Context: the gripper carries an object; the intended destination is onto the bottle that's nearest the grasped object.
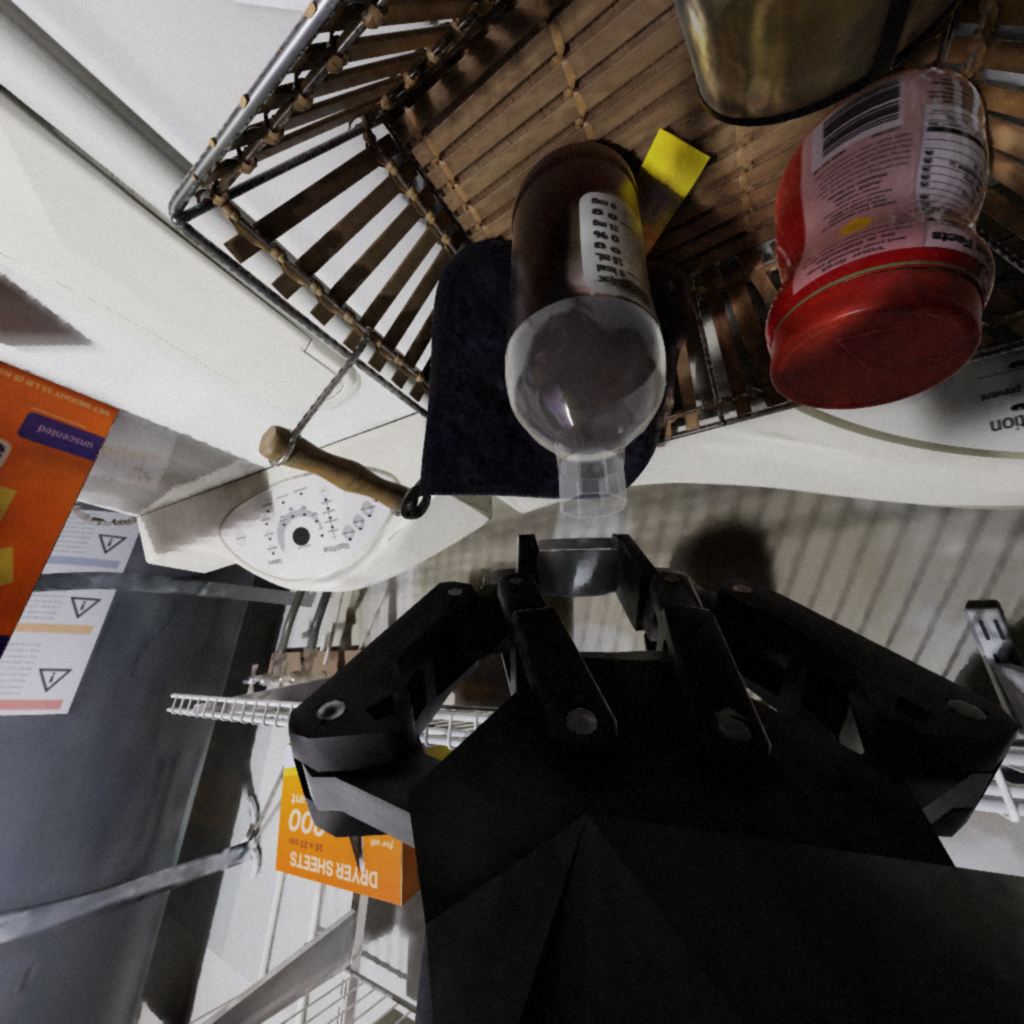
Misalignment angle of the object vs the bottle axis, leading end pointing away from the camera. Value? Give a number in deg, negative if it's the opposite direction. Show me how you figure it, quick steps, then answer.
If it were straight, the object would be seen about 71° from end-on
It's seen about 89° from end-on
Its back end leans 89 - 71 = 18° further from the camera, so its leading end points nearer to the camera
Final answer: -18
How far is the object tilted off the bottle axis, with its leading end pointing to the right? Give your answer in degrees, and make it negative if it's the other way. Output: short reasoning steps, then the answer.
Leading end at [577, 538]
20 mm back along its center line: [579, 590]
If it were straight, that would be at [579, 590]
The difference has a component of 1.0 px to the left
At about 2.68 px/mm, that's 1.0 / 2.68 = 0.4 mm
Its back end leans asin(0.4 / 20) = 1° that way, so its leading end points to the right
Final answer: 1
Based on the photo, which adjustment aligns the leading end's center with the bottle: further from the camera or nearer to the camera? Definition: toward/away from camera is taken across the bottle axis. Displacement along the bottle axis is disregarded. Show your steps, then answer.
Leading end at [577, 538], bottle at [592, 506]
Gap along the axis ≈ 10.7 mm
Pushed straight on, it lands at [575, 513]
Its miss has a component of 6.1 px further from the camera
Scale that way ≈ 0.99 px/mm
Offset = 6.1 / 0.99 = 6.2 mm
Final answer: Nearer
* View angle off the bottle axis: 67°
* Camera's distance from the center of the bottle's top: 15.5 cm
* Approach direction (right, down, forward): [0.02, -0.92, 0.39]
